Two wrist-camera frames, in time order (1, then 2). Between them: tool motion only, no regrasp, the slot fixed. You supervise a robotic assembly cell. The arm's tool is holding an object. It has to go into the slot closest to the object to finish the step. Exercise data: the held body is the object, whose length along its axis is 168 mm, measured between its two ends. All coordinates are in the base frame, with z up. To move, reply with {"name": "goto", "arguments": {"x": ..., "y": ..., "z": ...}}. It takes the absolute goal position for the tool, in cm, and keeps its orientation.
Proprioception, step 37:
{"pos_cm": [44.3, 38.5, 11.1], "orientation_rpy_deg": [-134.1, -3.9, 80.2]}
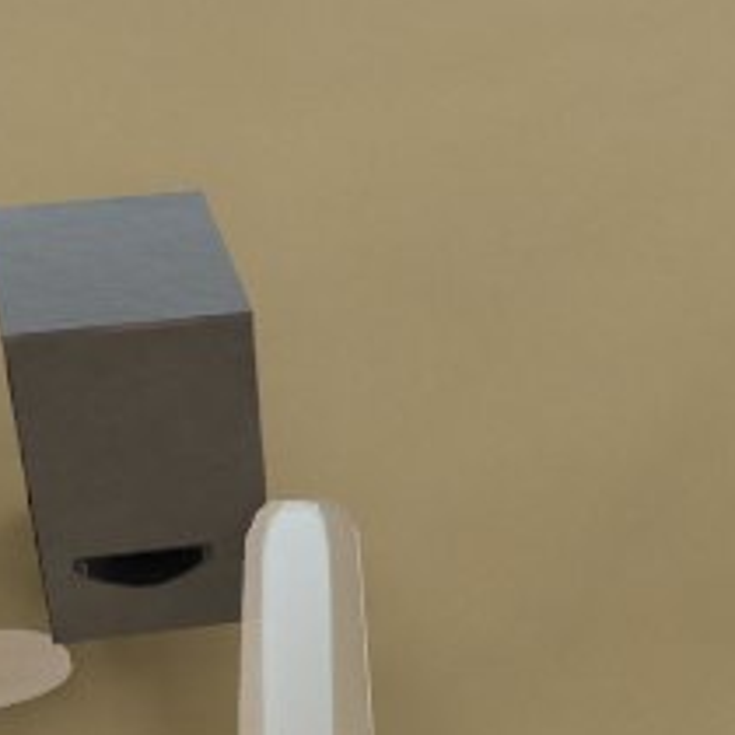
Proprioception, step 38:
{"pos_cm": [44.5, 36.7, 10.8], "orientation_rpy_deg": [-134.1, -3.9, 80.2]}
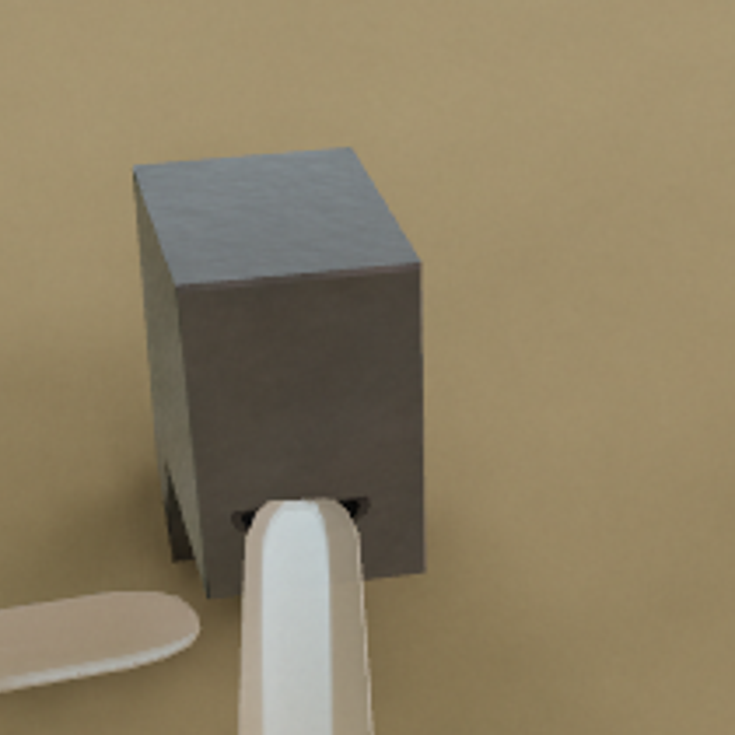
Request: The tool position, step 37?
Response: [44.3, 38.5, 11.1]
